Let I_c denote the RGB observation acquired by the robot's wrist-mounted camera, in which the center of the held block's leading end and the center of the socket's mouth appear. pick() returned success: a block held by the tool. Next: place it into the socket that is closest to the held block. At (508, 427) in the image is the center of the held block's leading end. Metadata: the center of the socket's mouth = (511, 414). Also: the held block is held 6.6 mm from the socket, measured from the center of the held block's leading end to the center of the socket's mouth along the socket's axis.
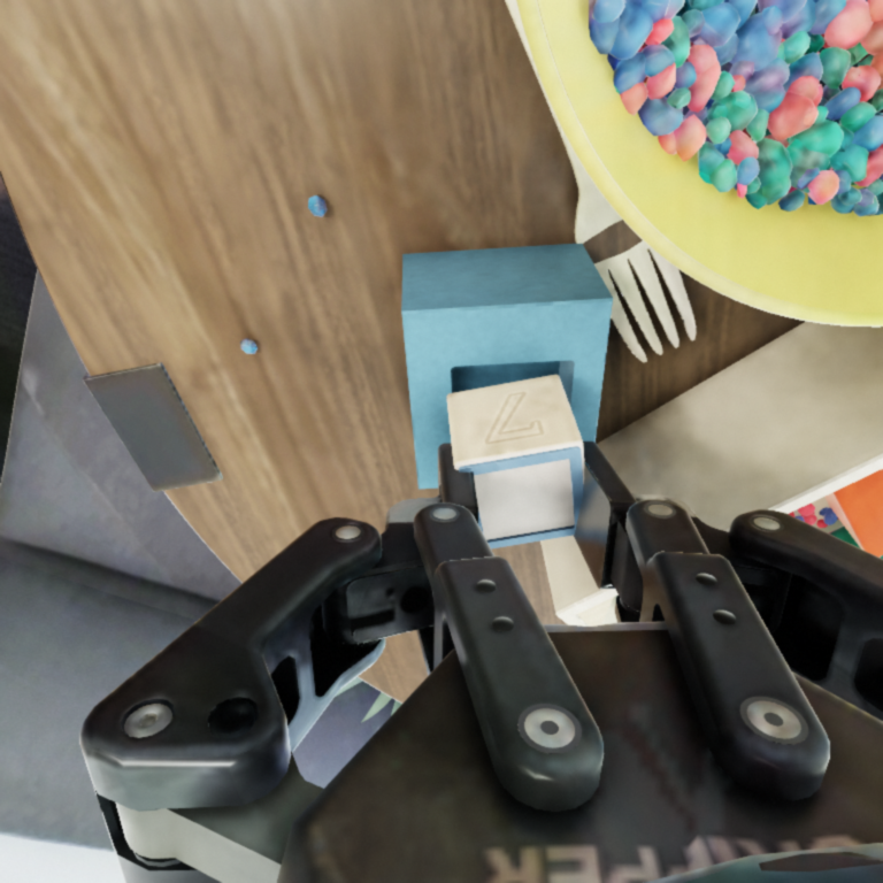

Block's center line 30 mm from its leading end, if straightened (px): (523, 501)
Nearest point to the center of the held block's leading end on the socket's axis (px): (514, 427)
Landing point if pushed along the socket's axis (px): (505, 413)
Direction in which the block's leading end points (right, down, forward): [-0.06, -0.62, 0.78]
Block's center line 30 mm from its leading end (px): (526, 501)

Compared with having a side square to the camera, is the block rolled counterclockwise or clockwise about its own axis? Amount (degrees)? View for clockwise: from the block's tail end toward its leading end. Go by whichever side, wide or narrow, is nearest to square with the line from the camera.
Clockwise, 4 deg

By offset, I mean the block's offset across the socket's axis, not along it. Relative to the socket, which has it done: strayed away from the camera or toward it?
toward

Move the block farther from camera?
Yes

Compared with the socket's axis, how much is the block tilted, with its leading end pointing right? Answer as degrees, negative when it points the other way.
-1
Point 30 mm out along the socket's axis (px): (526, 484)

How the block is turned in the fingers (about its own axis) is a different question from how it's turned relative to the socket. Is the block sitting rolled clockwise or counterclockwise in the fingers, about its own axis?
Counterclockwise
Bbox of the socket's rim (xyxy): [450, 359, 574, 463]
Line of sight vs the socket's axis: 36 deg

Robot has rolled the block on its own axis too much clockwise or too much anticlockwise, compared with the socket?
anticlockwise
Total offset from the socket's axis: 2 mm
